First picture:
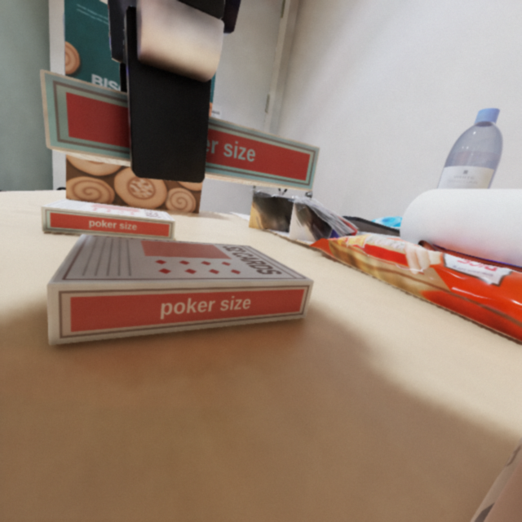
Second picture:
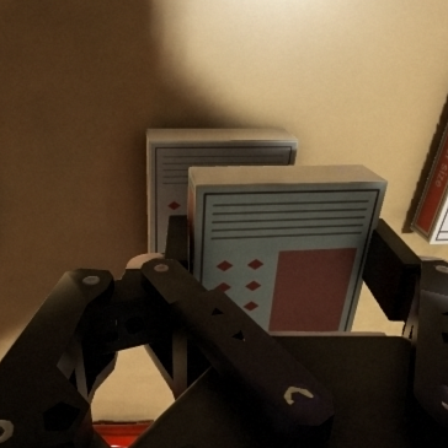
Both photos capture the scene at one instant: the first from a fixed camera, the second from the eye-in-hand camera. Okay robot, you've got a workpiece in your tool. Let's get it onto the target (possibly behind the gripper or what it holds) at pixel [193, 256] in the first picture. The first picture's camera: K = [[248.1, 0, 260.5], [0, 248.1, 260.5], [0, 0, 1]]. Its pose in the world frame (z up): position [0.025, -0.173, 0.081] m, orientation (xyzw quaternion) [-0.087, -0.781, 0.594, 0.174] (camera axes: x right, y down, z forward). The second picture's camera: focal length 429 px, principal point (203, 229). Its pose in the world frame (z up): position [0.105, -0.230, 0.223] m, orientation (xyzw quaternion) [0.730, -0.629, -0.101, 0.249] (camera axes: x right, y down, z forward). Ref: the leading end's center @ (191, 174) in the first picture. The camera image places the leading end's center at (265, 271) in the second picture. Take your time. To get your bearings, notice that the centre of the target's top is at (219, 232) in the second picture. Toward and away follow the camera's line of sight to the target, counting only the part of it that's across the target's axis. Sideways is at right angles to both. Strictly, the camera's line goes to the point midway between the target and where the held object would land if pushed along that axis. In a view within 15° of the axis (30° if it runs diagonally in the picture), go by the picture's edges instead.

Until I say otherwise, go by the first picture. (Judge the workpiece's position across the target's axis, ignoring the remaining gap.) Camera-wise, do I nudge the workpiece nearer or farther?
nearer
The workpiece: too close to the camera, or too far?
Too far
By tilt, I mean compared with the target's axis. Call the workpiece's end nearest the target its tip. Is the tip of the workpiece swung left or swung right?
It's swung right.
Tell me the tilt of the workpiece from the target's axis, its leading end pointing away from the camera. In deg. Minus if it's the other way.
1.4
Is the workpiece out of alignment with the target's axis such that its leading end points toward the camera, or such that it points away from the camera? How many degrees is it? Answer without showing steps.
1.4 degrees away
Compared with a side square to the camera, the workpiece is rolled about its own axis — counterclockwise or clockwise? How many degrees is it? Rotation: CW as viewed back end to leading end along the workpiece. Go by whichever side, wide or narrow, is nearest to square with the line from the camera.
13.1 degrees counterclockwise
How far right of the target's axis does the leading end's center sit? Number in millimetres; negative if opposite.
-4.4
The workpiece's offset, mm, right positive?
-4.4 mm
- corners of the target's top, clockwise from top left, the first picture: (80, 233), (250, 245), (316, 280), (43, 284)
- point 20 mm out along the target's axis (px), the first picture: (197, 211)
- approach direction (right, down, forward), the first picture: [-0.17, 0.96, 0.23]
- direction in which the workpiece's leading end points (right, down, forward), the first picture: [-0.14, 0.95, 0.27]
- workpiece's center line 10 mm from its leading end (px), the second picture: (272, 285)
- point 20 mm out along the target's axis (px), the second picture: (228, 255)
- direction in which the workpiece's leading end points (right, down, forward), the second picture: [-0.15, -0.45, 0.88]
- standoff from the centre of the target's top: 35.3 mm
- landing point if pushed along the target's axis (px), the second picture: (243, 228)
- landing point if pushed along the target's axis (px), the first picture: (183, 249)
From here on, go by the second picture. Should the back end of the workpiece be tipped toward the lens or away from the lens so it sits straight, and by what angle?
Away from the lens, 2.6°
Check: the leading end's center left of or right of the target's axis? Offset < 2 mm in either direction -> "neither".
right
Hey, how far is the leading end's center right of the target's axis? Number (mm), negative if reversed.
11.5
